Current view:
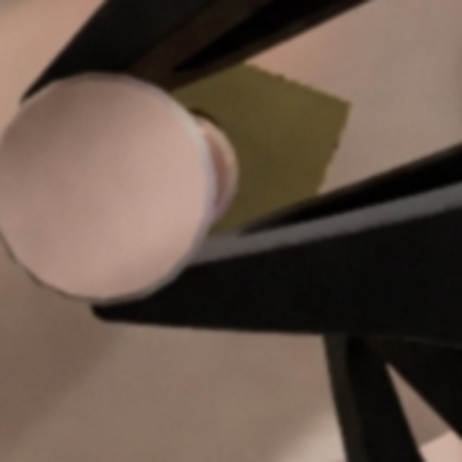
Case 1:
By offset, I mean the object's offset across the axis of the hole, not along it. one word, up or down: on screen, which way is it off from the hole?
down

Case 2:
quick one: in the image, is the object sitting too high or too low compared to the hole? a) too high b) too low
b

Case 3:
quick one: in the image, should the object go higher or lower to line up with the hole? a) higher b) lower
a

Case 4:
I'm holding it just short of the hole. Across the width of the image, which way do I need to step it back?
To the left.

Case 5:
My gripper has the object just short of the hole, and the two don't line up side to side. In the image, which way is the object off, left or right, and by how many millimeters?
Right, 3.7 mm

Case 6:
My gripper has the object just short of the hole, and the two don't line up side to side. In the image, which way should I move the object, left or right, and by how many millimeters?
Left, 3.7 mm
